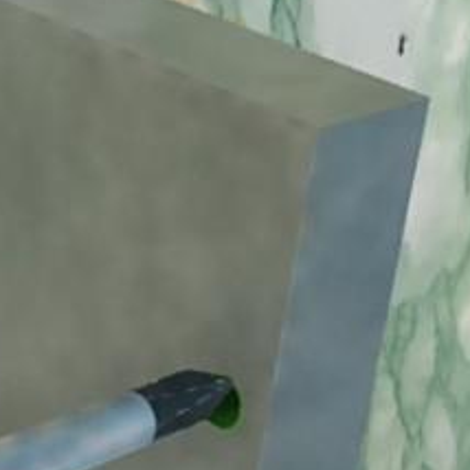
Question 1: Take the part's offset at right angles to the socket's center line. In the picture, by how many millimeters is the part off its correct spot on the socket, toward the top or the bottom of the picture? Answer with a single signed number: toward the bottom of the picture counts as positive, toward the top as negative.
-1.5 mm
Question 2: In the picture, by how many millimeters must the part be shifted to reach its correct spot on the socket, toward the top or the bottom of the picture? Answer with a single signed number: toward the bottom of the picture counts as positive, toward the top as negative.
+1.5 mm
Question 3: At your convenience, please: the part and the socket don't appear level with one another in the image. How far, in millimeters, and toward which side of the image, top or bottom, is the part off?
Toward the top, 1.5 mm
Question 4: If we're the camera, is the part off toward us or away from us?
toward us
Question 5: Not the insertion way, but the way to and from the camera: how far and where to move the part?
8.9 mm farther from the camera
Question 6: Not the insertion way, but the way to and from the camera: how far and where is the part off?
8.9 mm too close to the camera
